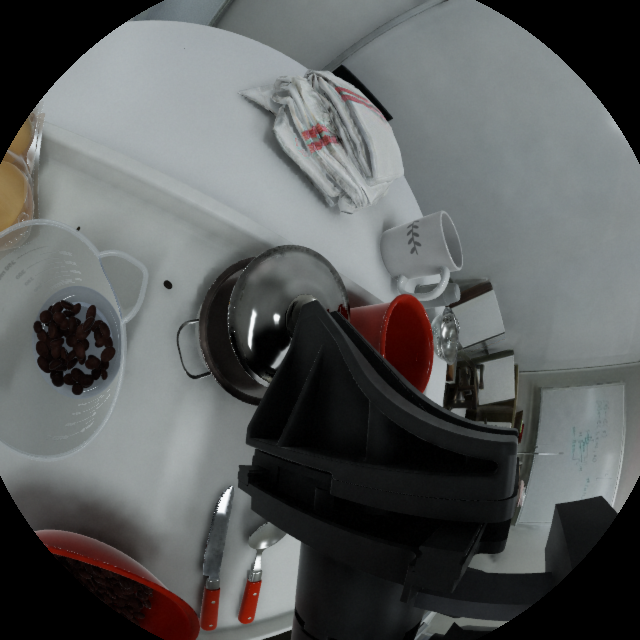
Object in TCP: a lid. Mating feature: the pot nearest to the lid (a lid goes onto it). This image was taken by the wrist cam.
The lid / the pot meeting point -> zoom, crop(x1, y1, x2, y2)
crop(140, 220, 420, 500)
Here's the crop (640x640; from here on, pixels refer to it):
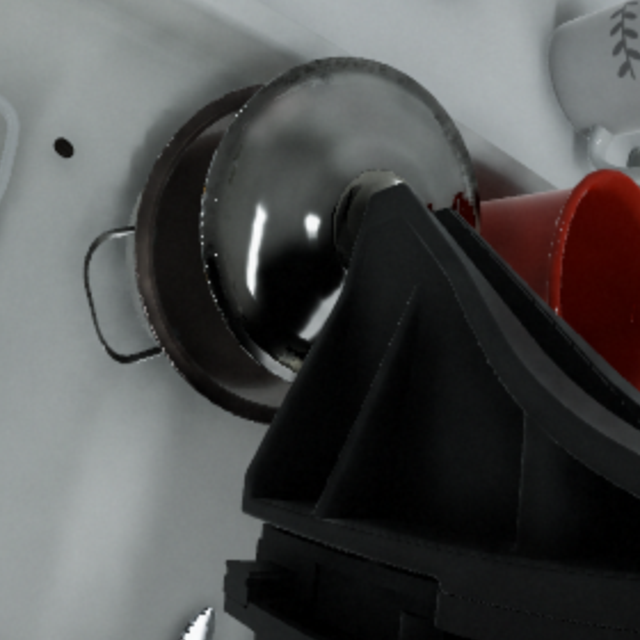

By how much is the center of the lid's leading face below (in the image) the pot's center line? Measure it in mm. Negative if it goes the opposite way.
-5.0

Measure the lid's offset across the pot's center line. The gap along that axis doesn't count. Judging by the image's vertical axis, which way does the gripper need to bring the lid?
Down

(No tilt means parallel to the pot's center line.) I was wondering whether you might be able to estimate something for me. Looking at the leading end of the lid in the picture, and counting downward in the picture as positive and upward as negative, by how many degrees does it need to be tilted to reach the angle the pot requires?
+7°

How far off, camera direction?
9.8 mm too far from the camera.

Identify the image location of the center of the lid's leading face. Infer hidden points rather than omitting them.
x=363, y=226

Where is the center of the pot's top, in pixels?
x=306, y=252

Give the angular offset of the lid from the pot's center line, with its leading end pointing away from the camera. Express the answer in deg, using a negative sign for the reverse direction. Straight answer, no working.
+1

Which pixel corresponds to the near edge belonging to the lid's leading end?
x=200, y=246

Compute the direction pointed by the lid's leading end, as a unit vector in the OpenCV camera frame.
[-0.65, -0.03, 0.76]

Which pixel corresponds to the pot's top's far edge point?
x=433, y=233

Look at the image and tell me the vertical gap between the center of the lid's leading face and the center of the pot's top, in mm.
14.9 mm

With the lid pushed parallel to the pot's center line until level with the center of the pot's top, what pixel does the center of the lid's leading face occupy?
x=333, y=231

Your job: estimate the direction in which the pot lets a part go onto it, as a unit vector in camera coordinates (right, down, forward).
[-0.66, 0.09, 0.75]

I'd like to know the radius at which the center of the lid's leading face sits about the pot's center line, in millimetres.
11.0 mm
